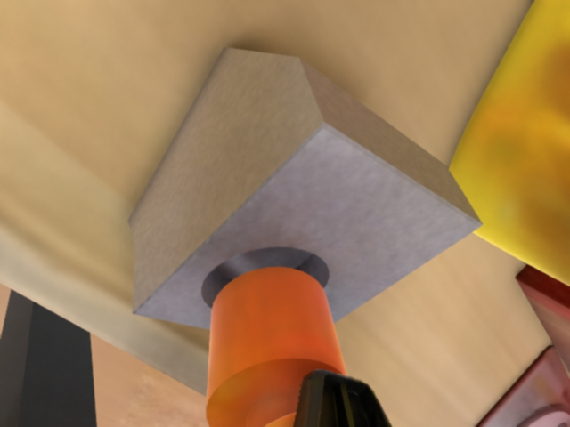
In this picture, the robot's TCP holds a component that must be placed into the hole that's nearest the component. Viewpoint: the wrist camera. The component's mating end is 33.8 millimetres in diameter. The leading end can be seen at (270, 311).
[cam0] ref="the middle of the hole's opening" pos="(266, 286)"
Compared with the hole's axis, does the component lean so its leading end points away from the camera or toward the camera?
Away
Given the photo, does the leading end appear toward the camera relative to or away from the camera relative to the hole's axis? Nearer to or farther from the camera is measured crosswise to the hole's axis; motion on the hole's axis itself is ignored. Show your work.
Leading end at (270, 311), hole at (266, 286)
Gap along the axis ≈ 7.2 mm
Pushed straight in, it lands at (266, 290)
Its miss has a component of 3.8 px away from the camera
Scale that way ≈ 1.79 px/mm
Offset = 3.8 / 1.79 = 2.1 mm
Answer: Away
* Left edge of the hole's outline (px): (202, 298)
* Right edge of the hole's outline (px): (329, 273)
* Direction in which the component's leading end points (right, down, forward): [-0.15, -0.54, 0.83]
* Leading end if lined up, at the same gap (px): (270, 307)
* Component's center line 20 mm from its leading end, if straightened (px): (282, 381)
